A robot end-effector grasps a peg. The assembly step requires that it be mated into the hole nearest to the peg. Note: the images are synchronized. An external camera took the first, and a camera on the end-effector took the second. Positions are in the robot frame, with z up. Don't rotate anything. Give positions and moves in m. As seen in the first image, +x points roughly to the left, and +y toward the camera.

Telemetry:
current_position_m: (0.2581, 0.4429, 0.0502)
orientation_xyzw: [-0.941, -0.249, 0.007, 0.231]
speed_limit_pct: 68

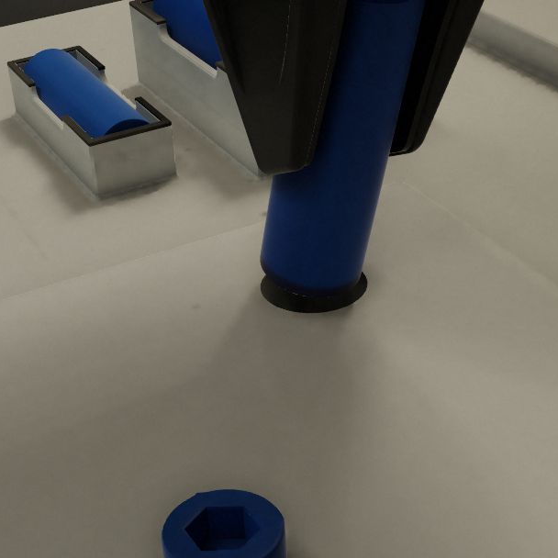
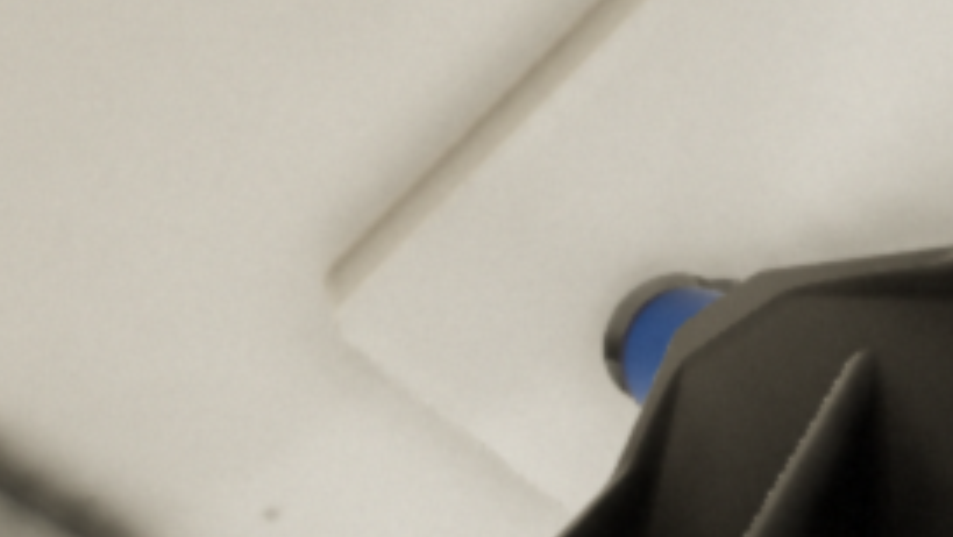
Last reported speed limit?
68%
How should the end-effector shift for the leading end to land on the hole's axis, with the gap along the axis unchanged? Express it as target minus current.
(-0.0004, -0.0001, 0.0000)
